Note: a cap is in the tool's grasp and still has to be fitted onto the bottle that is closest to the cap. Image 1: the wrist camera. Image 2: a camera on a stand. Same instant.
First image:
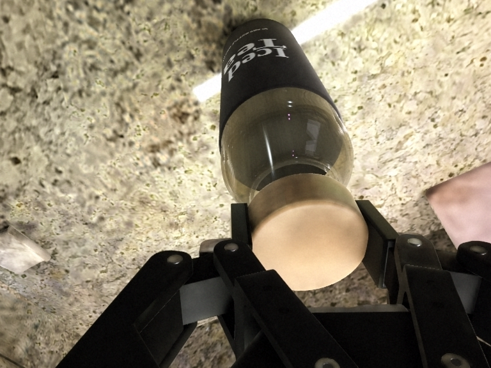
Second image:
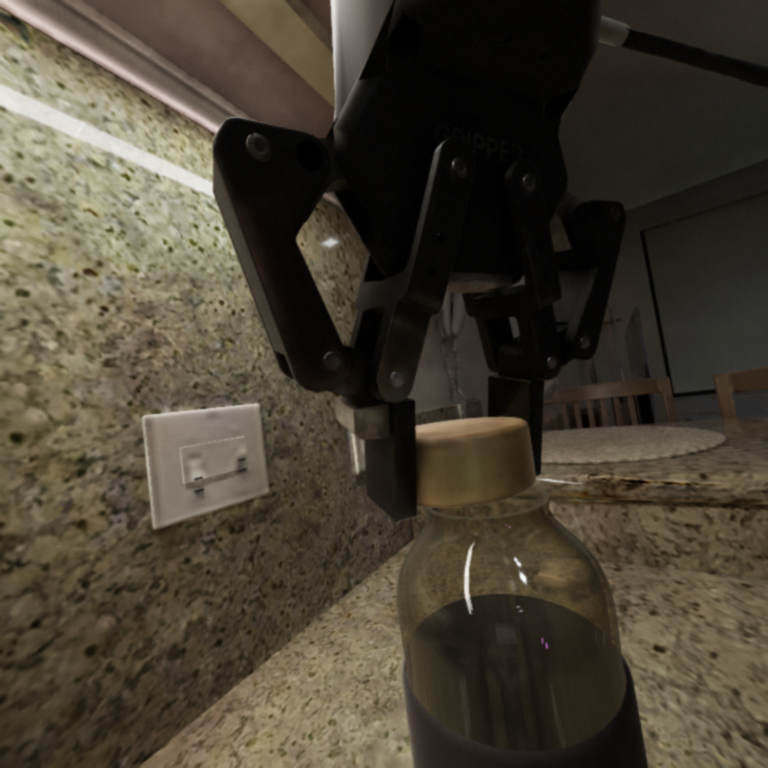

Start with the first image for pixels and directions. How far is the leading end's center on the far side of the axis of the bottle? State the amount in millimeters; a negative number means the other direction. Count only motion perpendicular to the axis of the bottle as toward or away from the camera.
8.6
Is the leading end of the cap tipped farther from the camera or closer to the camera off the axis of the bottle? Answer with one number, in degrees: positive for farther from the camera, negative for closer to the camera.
1.3
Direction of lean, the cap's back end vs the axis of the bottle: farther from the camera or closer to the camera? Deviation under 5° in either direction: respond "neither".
neither
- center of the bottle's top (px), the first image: (295,199)
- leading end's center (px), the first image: (299,218)
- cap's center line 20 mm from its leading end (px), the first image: (308,248)
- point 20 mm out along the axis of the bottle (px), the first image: (302,229)
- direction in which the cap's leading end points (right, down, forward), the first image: [-0.05, -0.55, 0.84]
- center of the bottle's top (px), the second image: (483,497)
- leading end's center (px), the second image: (461,485)
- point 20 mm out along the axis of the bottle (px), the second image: (474,438)
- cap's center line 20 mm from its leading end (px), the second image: (453,429)
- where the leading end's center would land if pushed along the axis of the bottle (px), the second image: (462,494)
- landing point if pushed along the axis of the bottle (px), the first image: (298,213)
